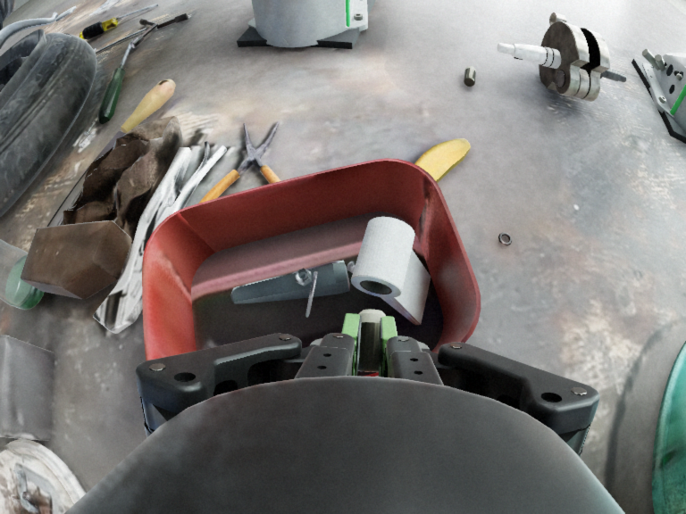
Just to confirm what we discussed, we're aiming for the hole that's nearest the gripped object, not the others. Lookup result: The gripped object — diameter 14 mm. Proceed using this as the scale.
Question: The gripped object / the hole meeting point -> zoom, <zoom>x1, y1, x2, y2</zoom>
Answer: <zoom>320, 270, 450, 400</zoom>
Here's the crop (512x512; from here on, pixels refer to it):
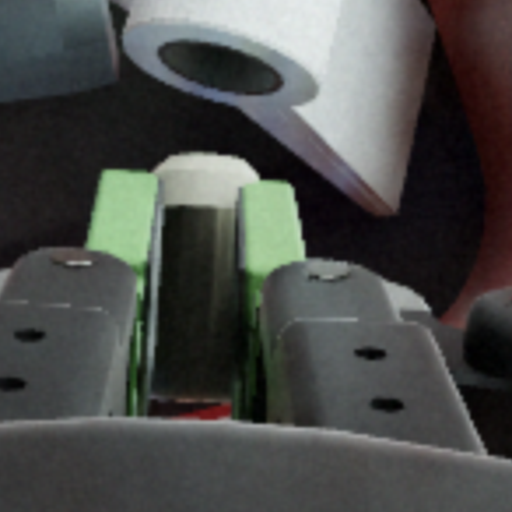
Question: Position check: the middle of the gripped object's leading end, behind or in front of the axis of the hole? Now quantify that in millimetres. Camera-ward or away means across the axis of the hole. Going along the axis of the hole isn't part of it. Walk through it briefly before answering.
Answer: Leading end at [206, 161], hole at [220, 68]
Gap along the axis ≈ 13.1 mm
Pushed straight in, it lands at [232, 66]
Its miss has a component of 5.3 px toward the viewer
Scale that way ≈ 2.67 px/mm
Offset = 5.3 / 2.67 = 2.0 mm
So: 2.0 mm in front
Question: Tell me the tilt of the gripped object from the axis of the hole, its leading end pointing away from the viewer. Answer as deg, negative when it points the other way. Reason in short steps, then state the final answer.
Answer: If it were straight, the gripped object would be seen about 74° from end-on
It's seen about 79° from end-on
Its rear end leans 79 - 74 = 5° away from the viewer, so its leading end points toward the viewer
So: -5
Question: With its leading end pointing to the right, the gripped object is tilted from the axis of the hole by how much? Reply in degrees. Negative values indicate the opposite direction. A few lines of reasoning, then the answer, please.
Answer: Leading end at [206, 161]
20 mm back along its center line: [197, 321]
If it were straight, that would be at [163, 314]
The difference has a component of 34.5 px to the right
At about 8.21 px/mm, that's 34.5 / 8.21 = 4.2 mm
Its rear end leans asin(4.2 / 20) = 12° that way, so its leading end points to the left
So: -12
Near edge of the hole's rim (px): [225, 48]
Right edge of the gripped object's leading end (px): [257, 164]
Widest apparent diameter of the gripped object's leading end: 102 px
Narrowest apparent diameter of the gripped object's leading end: 19 px
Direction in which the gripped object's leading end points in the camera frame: [0.07, -0.94, 0.33]
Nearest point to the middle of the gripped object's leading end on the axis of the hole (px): [194, 162]
